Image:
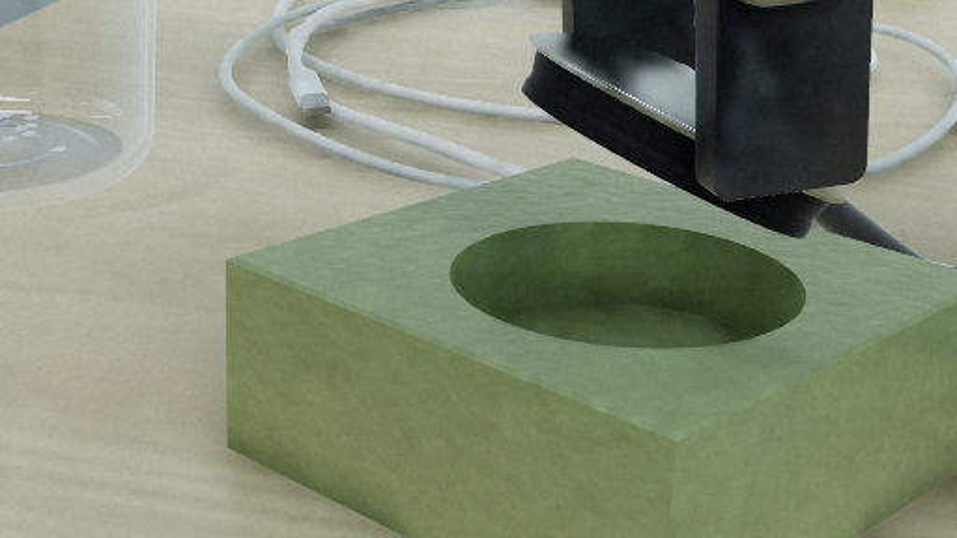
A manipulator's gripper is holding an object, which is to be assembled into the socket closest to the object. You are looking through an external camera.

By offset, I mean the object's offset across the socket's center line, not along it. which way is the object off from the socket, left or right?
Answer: right
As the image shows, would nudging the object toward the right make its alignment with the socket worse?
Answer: Yes
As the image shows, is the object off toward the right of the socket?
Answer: Yes
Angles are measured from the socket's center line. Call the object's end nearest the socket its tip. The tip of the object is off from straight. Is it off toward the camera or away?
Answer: toward
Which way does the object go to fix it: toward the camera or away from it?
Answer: Away from the camera, 12 mm.
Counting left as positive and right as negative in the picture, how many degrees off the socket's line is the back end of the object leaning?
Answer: -23.5°
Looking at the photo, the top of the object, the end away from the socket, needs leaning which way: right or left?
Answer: left
